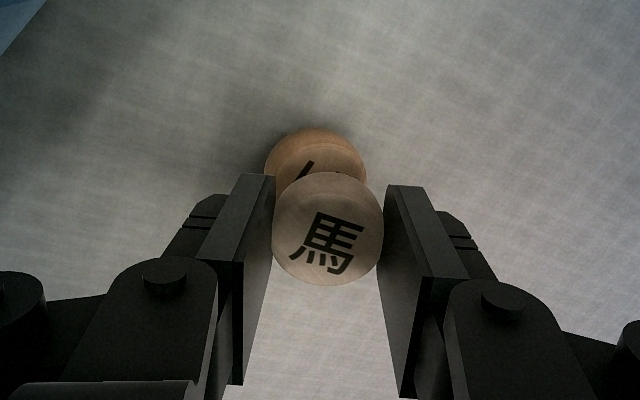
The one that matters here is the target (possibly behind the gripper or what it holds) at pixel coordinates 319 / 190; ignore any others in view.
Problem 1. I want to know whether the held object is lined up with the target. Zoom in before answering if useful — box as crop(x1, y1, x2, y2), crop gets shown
crop(220, 100, 430, 310)
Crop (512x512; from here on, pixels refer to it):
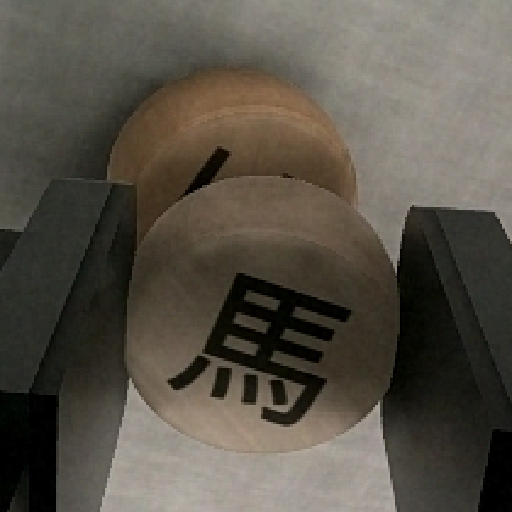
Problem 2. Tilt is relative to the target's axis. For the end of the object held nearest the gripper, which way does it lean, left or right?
left
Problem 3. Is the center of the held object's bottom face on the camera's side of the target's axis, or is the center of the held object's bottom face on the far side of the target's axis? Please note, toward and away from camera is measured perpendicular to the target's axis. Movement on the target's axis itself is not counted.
Far side
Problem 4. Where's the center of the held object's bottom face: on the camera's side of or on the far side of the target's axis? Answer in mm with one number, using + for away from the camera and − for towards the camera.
2.6
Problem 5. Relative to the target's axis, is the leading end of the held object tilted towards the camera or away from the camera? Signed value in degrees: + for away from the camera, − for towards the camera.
7
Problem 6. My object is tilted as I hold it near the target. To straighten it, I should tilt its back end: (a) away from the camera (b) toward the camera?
a
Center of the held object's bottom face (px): (262, 286)
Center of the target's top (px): (243, 221)
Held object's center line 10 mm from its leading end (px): (260, 349)
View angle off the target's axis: 34 deg
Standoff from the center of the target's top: 7.4 mm
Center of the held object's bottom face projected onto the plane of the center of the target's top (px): (244, 244)
